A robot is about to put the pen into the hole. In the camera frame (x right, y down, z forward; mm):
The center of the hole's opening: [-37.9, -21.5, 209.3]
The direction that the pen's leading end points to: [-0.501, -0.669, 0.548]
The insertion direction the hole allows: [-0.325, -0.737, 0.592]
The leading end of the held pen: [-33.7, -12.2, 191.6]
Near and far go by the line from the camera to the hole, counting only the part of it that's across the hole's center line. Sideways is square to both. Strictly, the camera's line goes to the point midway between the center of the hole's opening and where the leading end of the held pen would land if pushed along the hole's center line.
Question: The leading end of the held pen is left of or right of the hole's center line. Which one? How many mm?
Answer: left, 1 mm

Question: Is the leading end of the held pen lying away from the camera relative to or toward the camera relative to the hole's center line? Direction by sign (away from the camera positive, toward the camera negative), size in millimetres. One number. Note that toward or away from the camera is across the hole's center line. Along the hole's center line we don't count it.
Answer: -8

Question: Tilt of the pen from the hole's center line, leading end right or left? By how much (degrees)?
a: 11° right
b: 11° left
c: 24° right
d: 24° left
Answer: b
